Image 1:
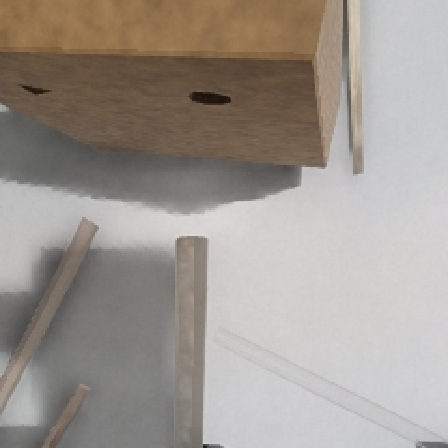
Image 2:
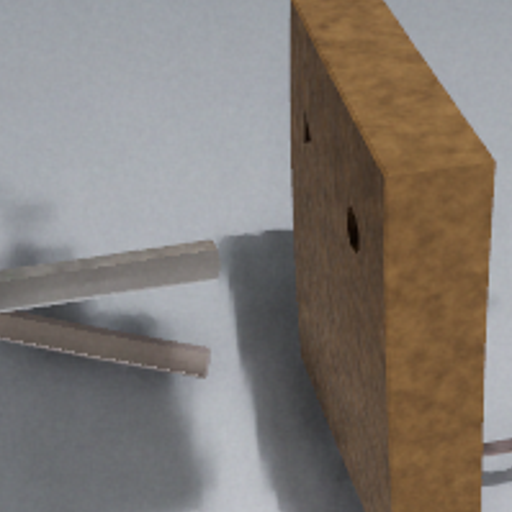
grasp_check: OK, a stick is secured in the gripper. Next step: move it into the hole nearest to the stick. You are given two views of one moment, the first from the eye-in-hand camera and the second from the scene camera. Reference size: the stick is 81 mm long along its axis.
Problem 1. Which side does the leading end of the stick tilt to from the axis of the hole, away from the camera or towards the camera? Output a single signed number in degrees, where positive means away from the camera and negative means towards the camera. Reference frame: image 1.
11
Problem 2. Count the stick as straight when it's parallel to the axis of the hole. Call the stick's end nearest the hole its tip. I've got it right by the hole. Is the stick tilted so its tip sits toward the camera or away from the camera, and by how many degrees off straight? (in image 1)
Tip away from the camera, 11°
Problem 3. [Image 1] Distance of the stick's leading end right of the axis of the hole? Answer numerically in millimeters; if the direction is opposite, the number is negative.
0.1
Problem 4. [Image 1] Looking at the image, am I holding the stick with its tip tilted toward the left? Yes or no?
Yes
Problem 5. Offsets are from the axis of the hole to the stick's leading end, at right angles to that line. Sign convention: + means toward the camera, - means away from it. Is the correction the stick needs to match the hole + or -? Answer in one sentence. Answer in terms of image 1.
The correction is +.
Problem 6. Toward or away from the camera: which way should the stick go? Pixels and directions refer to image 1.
Toward the camera
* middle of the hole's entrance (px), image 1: (209, 98)
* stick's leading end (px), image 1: (192, 239)
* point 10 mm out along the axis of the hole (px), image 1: (201, 160)
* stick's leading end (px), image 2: (213, 261)
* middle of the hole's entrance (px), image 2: (352, 230)
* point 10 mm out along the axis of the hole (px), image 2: (295, 240)
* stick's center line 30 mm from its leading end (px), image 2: (36, 285)
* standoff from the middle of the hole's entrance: 23.9 mm
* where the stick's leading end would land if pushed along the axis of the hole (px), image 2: (352, 237)
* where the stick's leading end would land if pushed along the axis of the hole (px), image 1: (209, 101)
